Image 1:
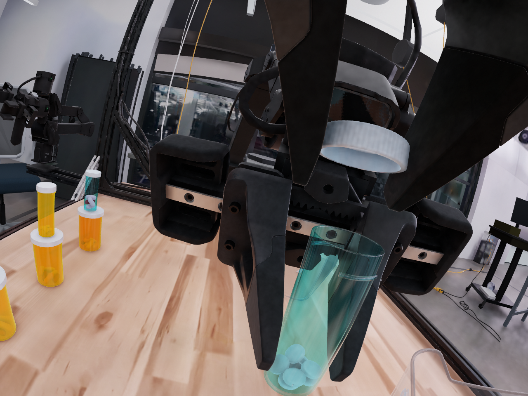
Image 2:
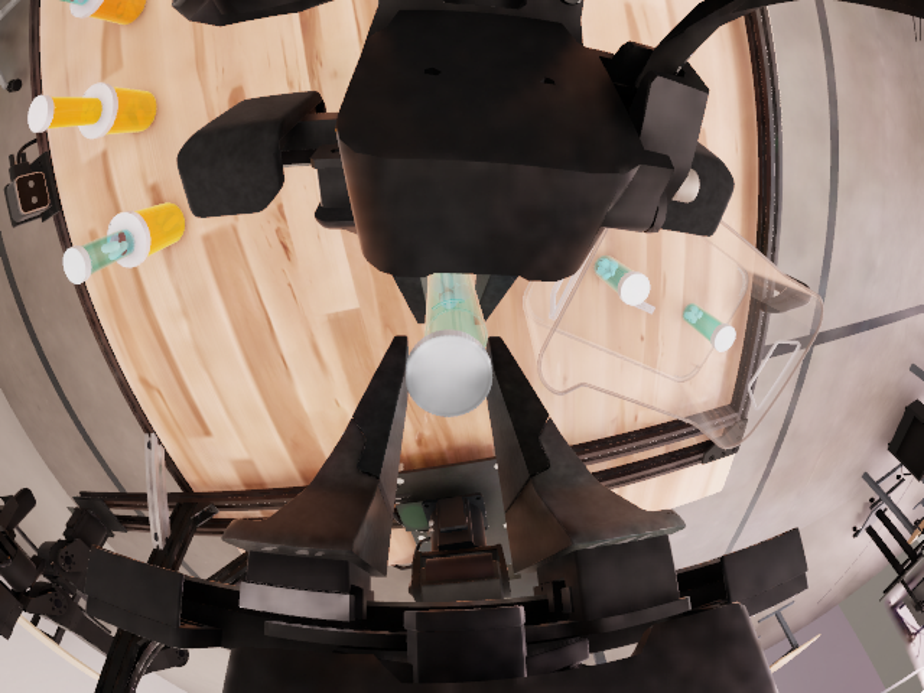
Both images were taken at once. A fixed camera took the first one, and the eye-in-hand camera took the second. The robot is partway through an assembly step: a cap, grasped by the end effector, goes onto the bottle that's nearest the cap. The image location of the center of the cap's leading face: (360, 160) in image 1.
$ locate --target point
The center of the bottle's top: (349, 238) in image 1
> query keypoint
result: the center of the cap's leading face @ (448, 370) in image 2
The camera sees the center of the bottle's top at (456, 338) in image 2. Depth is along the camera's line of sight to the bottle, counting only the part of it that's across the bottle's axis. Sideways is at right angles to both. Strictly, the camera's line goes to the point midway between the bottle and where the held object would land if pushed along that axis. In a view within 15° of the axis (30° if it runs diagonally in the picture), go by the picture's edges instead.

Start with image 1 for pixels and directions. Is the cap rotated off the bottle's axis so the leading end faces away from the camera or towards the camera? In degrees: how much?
10 deg towards

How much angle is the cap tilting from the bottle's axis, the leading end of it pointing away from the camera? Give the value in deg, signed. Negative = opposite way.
-10

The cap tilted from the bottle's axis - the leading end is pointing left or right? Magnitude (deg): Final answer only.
4 deg right

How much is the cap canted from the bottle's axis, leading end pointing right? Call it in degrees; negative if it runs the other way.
4
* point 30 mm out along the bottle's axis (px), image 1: (379, 138)
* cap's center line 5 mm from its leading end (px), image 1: (363, 143)
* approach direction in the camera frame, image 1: [-0.25, 0.95, 0.19]
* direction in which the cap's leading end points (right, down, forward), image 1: [-0.24, 0.97, 0.01]
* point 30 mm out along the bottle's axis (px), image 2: (462, 382)
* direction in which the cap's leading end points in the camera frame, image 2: [-0.06, -0.29, 0.96]
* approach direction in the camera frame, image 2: [-0.07, -0.45, 0.89]
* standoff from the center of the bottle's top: 2.24 cm
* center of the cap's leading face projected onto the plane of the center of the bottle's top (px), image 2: (445, 338)
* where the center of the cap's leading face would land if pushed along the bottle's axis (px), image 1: (337, 236)
